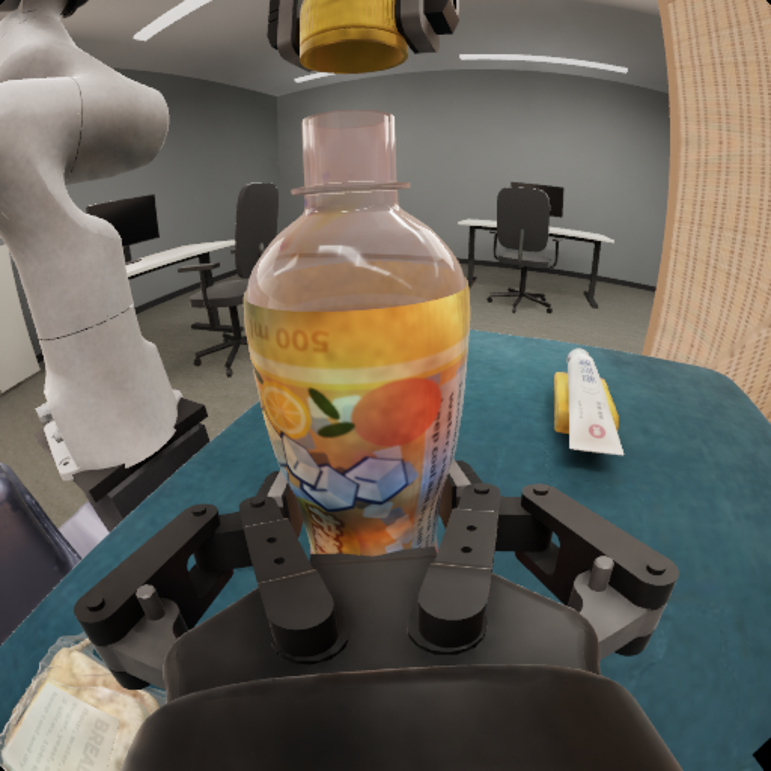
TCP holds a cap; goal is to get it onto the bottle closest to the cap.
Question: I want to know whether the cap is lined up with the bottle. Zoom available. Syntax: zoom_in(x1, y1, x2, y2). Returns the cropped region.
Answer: zoom_in(220, 0, 430, 210)
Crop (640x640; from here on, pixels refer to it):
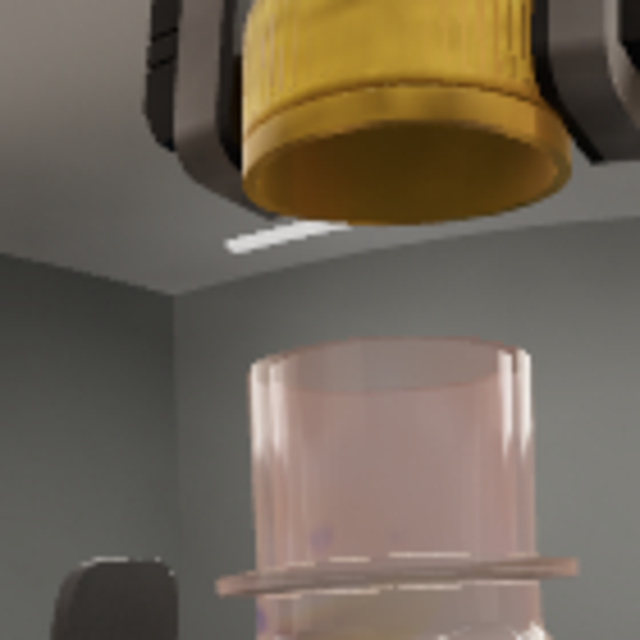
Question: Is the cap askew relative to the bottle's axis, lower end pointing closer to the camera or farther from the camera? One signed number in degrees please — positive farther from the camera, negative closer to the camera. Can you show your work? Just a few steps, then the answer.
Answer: Lower end at (406, 178)
20 mm back along its center line: (403, 12)
If it were straight, that would be at (404, 13)
The difference has a component of 0.6 px closer to the camera
At about 4.45 px/mm, that's 0.6 / 4.45 = 0.1 mm
Its rear end leans asin(0.1 / 20) = 0° that way
=> 0
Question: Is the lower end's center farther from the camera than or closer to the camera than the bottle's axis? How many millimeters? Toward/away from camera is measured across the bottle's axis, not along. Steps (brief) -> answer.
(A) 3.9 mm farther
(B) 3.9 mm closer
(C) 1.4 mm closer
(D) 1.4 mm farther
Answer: Lower end at (406, 178), bottle at (389, 365)
Gap along the axis ≈ 20.9 mm
Pushed straight on, it lands at (410, 373)
Its miss has a component of 8.4 px farther from the camera
Scale that way ≈ 2.16 px/mm
Offset = 8.4 / 2.16 = 3.9 mm
=> A
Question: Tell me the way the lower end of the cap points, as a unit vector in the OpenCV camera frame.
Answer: [0.03, 0.87, 0.48]
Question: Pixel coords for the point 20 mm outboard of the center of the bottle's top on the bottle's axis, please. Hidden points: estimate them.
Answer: (385, 172)
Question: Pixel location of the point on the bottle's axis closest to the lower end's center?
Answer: (385, 165)
